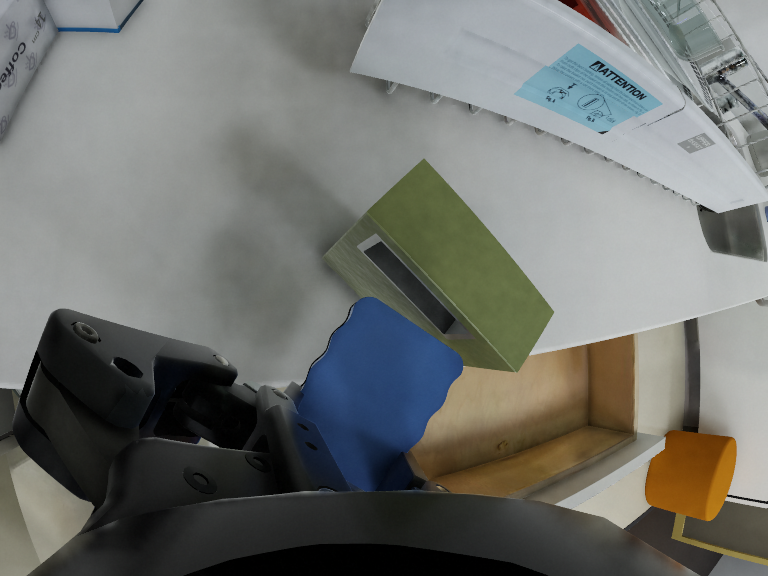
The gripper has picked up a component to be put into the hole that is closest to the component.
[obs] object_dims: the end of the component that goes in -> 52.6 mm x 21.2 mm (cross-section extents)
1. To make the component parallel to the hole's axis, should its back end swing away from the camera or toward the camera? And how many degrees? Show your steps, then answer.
If it were straight, the component would be seen about 73° from end-on
It's seen about 81° from end-on
Its back end leans 81 - 73 = 8° away from the camera, so its leading end points toward the camera
Answer: toward, 8°
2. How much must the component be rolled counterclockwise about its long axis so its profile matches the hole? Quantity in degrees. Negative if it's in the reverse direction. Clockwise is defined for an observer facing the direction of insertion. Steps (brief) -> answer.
Across its leading end, its midline runs from [367, 295] to [456, 355]
Matched to the hole, that would run from [369, 294] to [452, 354]
So it's rolled about 9° counterclockwise
Answer: -9
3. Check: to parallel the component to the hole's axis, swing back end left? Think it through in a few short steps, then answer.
Leading end at [413, 326]
50 mm back along its center line: [347, 425]
If it were straight, that would be at [334, 418]
The difference has a component of 15.8 px right
At about 2.47 px/mm, that's 15.8 / 2.47 = 6.4 mm
Its back end leans asin(6.4 / 50) = 7° that way, so its leading end points left
Answer: yes
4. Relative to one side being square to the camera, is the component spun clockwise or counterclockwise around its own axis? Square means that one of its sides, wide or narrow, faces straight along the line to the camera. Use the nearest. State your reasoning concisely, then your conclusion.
Across its leading end, its midline runs from [367, 295] to [456, 355]
Square to the camera, that would run from [367, 297] to [459, 355]
So it's rolled about 10° clockwise
Answer: clockwise
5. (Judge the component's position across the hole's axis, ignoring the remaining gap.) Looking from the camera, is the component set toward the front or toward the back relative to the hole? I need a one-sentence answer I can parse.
It is set toward the back.
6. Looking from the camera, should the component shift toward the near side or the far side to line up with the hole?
Near side
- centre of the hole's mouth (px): [415, 291]
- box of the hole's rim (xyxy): [363, 239, 469, 334]
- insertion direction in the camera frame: [0.63, -0.70, 0.32]
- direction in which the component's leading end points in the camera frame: [0.54, -0.81, 0.20]
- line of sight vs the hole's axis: 69°
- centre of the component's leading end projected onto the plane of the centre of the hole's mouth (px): [427, 308]
